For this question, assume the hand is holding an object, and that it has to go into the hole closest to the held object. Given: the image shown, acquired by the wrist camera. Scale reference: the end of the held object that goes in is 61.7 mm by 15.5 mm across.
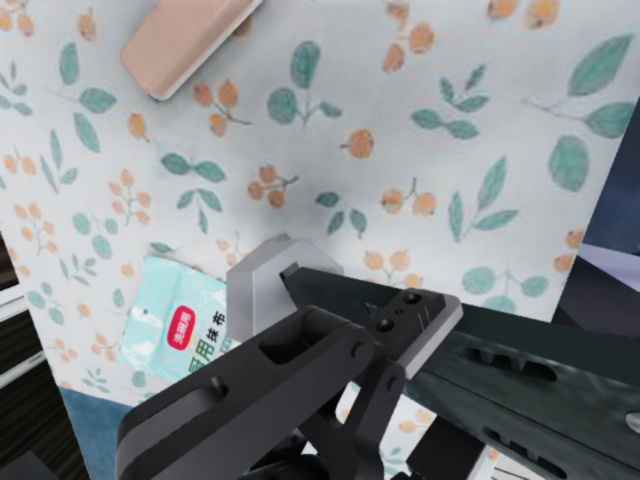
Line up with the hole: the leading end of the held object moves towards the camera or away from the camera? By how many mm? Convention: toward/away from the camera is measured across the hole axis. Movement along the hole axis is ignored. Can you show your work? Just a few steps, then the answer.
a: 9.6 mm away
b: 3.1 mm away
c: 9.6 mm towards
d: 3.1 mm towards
Leading end at [305, 304], hole at [305, 302]
Gap along the axis ≈ 4.4 mm
Pushed straight in, it lands at [302, 303]
Its miss has a component of 3.1 px towards the camera
Scale that way ≈ 1.0 px/mm
Offset = 3.1 / 1.0 = 3.1 mm
Answer: b

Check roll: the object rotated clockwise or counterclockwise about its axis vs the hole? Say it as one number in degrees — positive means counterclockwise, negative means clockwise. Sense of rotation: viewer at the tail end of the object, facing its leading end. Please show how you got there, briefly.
Across its leading end, its midline runs from [298, 310] to [313, 298]
Matched to the hole, that would run from [298, 310] to [313, 298]
So it's rolled about 0°
Answer: 0

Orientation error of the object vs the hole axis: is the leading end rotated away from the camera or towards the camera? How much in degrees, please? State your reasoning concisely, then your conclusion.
Leading end at [305, 304]
50 mm back along its center line: [348, 322]
If it were straight, that would be at [352, 309]
The difference has a component of 2.2 px towards the camera
At about 1.08 px/mm, that's 2.2 / 1.08 = 2.0 mm
Its tail end leans asin(2.0 / 50) = 2° that way, so its leading end points away from the camera
Answer: away, 2°

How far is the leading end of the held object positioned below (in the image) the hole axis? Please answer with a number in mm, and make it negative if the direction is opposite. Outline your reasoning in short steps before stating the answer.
Leading end at [305, 304], hole at [305, 302]
Gap along the axis ≈ 4.4 mm
Pushed straight in, it lands at [302, 303]
Its miss has a component of 1.9 px down in the image
Scale that way ≈ 1.29 px/mm
Offset = 1.9 / 1.29 = 1.5 mm
Answer: 1.5

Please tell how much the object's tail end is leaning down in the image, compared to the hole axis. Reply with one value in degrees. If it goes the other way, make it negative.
9

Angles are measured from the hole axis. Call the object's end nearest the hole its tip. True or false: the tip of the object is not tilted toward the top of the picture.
False
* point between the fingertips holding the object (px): [454, 365]
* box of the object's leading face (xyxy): [283, 268, 325, 338]
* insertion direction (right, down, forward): [-0.64, 0.11, 0.76]
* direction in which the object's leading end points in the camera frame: [-0.59, -0.04, 0.81]
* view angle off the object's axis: 36°
